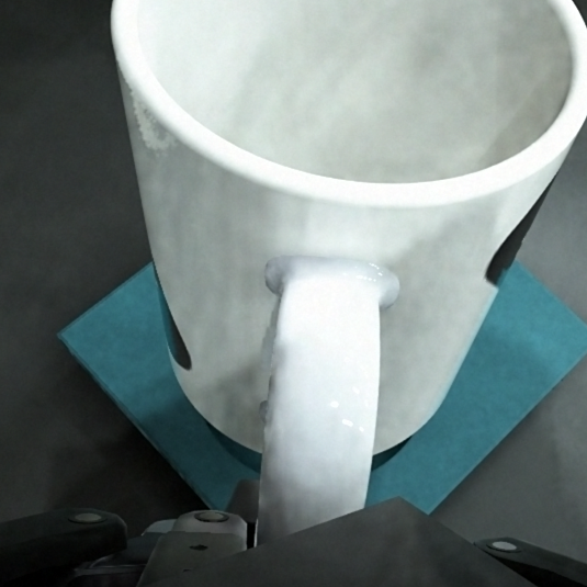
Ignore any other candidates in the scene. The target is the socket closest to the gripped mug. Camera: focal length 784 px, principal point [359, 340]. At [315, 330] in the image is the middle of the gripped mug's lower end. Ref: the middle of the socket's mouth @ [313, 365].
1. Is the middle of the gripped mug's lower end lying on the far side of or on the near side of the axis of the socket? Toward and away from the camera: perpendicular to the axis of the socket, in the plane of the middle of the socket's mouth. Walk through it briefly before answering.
Lower end at [315, 330], socket at [313, 365]
Gap along the axis ≈ 54.2 mm
Pushed straight in, it lands at [310, 384]
Its miss has a component of 18.8 px to the near side
Scale that way ≈ 2.67 px/mm
Offset = 18.8 / 2.67 = 7.0 mm
=> near side
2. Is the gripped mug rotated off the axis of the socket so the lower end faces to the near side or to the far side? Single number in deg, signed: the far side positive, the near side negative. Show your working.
If it were straight, the gripped mug would be seen about 21° from end-on
It's seen about 33° from end-on
Its back end leans 33 - 21 = 12° to the far side, so its lower end points to the near side
=> -12
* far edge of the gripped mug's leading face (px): [326, 220]
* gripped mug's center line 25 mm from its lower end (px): [322, 279]
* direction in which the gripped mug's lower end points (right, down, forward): [-0.12, 0.53, 0.84]
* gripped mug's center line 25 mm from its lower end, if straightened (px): [319, 296]
